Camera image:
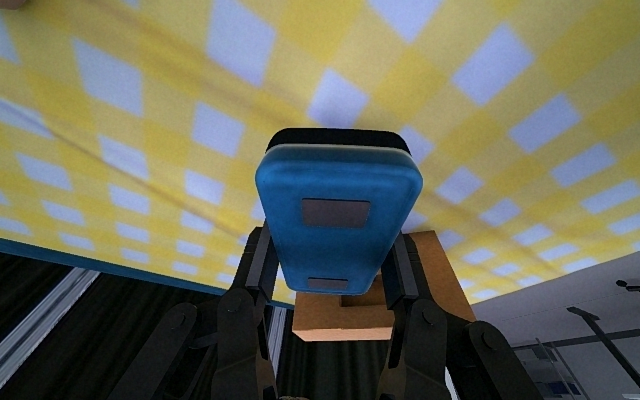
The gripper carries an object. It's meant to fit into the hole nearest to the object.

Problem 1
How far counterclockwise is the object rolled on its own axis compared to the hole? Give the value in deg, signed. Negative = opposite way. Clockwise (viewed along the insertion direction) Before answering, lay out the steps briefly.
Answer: Across its leading end, its midline runs from [297, 276] to [356, 280]
Matched to the hole, that would run from [297, 277] to [356, 279]
So it's rolled about 2° clockwise
Answer: -2
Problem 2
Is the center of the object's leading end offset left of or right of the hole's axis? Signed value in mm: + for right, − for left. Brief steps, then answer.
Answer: Leading end at [326, 278], hole at [372, 289]
Gap along the axis ≈ 29.0 mm
Pushed straight in, it lands at [334, 293]
Its miss has a component of 37.7 px left
Scale that way ≈ 1.21 px/mm
Offset = 37.7 / 1.21 = 31.2 mm
Answer: -31.2
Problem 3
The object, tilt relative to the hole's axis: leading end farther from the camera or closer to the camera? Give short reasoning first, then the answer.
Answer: Leading end at [326, 278]
50 mm back along its center line: [330, 243]
If it were straight, that would be at [308, 240]
The difference has a component of 7.8 px closer to the camera
At about 1.45 px/mm, that's 7.8 / 1.45 = 5.4 mm
Its tail end leans asin(5.4 / 50) = 6° that way, so its leading end points farther from the camera
Answer: Farther
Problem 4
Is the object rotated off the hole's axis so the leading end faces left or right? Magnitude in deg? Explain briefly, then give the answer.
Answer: Leading end at [326, 278]
50 mm back along its center line: [330, 243]
If it were straight, that would be at [308, 240]
The difference has a component of 20.5 px right
At about 1.76 px/mm, that's 20.5 / 1.76 = 11.6 mm
Its tail end leans asin(11.6 / 50) = 13° that way, so its leading end points left
Answer: 13 degrees left
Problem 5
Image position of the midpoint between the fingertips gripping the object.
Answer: [330, 232]
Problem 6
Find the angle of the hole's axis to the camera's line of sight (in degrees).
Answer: 21
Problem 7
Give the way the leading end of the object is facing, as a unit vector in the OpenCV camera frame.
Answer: [-0.01, 0.68, 0.73]
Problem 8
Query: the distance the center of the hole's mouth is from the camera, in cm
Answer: 18.4 cm
